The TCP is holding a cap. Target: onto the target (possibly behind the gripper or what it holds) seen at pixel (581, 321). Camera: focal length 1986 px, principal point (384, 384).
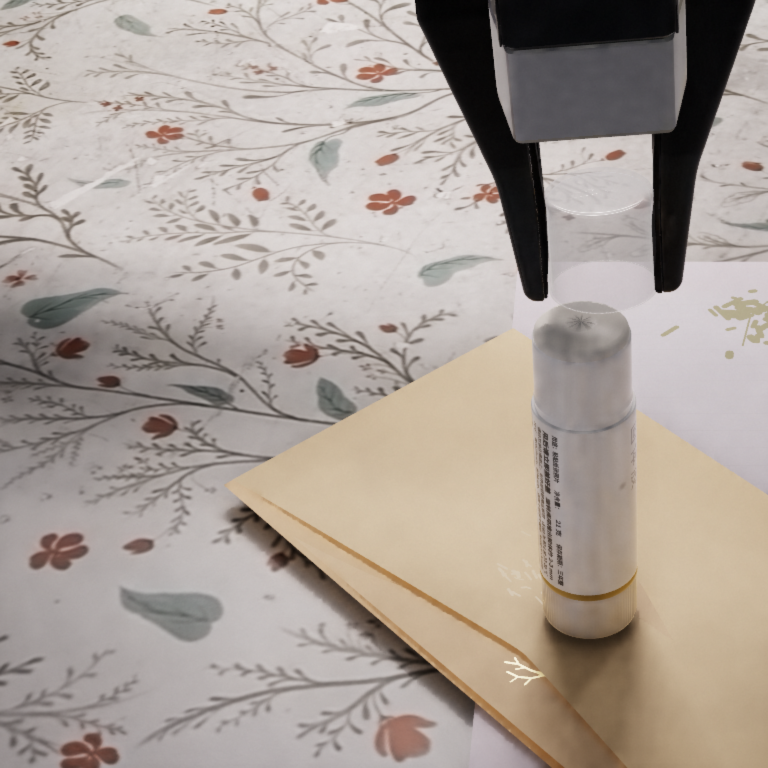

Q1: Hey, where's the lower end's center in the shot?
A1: (603, 286)

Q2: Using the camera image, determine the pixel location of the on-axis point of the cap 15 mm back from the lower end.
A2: (600, 229)

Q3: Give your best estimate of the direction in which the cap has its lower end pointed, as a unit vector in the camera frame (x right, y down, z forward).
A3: [0.11, 0.84, 0.52]

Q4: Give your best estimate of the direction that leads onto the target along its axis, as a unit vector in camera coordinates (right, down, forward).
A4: [0.08, 0.79, 0.60]

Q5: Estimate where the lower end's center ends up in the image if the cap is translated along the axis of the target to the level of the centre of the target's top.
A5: (604, 303)

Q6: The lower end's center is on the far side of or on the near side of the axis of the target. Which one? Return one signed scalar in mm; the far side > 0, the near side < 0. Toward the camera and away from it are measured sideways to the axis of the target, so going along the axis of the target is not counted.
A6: 6.8

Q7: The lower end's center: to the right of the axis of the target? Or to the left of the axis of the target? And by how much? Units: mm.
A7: 5.5 mm right

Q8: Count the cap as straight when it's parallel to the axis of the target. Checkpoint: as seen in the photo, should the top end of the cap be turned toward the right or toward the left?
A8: right

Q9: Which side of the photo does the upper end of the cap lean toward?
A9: The left.

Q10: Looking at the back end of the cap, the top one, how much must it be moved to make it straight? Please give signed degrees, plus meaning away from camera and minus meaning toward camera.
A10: -5.3°

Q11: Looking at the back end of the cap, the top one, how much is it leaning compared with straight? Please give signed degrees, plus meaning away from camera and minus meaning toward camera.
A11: +5.3°
